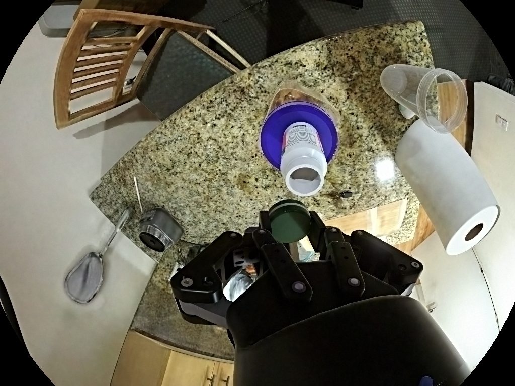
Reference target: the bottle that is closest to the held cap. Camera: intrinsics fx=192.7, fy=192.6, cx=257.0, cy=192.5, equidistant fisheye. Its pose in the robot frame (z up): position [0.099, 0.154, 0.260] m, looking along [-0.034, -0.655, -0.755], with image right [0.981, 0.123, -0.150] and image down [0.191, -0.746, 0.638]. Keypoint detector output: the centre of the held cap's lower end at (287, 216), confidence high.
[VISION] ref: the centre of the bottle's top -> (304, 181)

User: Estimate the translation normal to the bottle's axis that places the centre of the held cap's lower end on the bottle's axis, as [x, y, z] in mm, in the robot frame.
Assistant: [11.5, 18.8, 0.0]

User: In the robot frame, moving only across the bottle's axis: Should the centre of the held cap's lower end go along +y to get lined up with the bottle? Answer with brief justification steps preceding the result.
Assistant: Move right ≈ 15.9 mm, along [0.97, 0.26, 0.00]
Move farther from the camera ≈ -15.1 mm, along [0.26, -0.97, 0.00]
y: 15.9 × 0.26 + -15.1 × -0.97 = 18.8 mm
So: Yes

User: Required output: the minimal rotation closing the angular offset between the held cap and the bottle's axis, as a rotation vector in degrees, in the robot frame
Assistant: [9, -7, 0]

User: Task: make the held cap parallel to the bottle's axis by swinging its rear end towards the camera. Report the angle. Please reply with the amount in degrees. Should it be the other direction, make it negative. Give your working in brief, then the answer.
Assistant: Leading end at (287, 216)
10 mm back along its center line: (289, 224)
If it were straight, that would be at (287, 225)
The difference has a component of 1.0 px closer to the camera
At about 0.77 px/mm, that's 1.0 / 0.77 = 1.3 mm
Its rear end leans asin(1.3 / 10) = 7° that way, so its leading end points farther from the camera
So: -7

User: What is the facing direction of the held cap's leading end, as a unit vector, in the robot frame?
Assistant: [-0.13, -0.16, -0.98]

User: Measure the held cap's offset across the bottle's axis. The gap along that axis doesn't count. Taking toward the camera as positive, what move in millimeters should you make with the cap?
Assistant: 15.1 mm
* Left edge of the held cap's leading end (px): (266, 219)
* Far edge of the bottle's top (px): (304, 196)
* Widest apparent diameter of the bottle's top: 39 px
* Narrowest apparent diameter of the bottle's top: 32 px
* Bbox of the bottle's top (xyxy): [285, 164, 324, 196]
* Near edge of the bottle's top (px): (305, 164)
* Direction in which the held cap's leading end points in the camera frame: [0.00, -0.53, 0.85]
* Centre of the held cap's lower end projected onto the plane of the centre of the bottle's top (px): (288, 193)
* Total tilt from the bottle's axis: 12°
